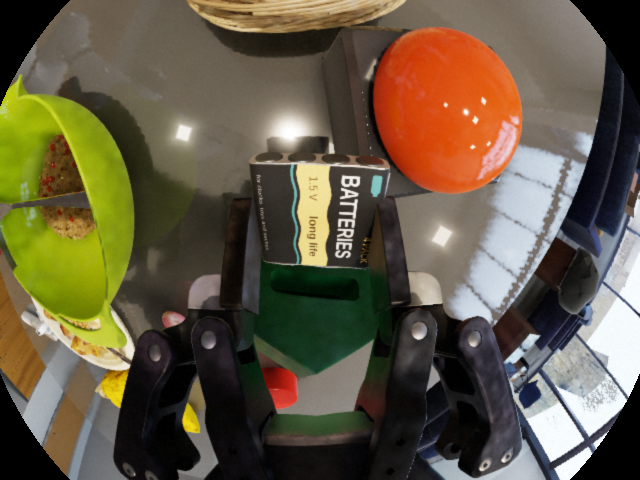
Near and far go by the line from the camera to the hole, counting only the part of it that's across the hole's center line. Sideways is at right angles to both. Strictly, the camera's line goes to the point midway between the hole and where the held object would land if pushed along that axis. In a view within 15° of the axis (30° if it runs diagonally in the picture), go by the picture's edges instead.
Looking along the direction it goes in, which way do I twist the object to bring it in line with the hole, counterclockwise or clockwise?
Twist it 6° counterclockwise.
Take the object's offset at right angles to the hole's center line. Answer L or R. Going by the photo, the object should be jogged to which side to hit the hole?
R
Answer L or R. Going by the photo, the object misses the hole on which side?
L
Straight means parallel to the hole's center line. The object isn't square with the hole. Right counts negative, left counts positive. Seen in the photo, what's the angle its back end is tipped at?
20°
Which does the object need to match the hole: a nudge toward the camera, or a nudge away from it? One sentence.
It needs a nudge away from the camera.
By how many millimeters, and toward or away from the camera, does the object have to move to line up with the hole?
3 mm away from the camera.
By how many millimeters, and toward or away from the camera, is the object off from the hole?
3 mm toward the camera.
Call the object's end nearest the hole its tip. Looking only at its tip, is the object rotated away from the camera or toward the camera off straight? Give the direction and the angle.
Toward the camera, 9°
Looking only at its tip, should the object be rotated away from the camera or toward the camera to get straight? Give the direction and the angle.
Away from the camera, 9°
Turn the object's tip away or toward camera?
away
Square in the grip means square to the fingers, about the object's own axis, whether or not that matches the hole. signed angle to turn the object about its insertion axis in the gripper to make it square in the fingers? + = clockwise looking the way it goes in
-5°
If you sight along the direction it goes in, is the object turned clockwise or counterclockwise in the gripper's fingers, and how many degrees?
Clockwise, 5 degrees
